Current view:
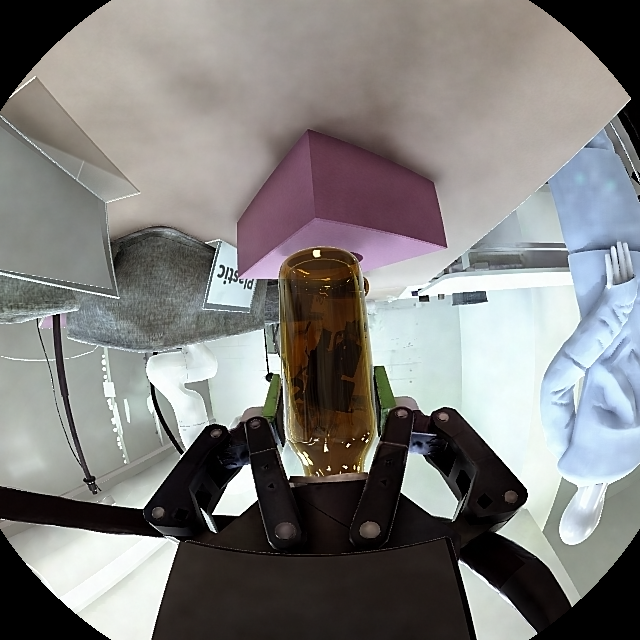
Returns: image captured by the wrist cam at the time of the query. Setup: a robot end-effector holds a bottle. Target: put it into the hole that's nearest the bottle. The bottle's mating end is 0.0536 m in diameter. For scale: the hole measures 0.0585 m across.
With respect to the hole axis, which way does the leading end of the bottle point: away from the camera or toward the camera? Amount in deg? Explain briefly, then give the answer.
If it were straight, the bottle would be seen about 77° from end-on
It's seen about 62° from end-on
Its back end leans 77 - 62 = 15° toward the camera, so its leading end points away from the camera
So: Away, 15°

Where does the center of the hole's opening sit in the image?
(325, 261)

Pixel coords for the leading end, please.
(319, 264)

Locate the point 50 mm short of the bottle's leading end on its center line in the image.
(325, 340)

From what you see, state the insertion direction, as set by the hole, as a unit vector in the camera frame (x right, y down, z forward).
[-0.08, -1.00, 0.02]

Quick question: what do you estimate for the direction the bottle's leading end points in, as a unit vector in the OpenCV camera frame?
[-0.07, -0.96, 0.28]

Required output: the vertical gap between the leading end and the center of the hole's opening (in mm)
9.2 mm

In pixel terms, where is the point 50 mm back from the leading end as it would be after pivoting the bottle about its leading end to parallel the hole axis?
(325, 342)

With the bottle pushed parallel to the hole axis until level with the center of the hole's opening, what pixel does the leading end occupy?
(318, 251)

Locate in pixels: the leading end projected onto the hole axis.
(326, 273)

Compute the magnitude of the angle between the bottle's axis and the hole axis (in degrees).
15°
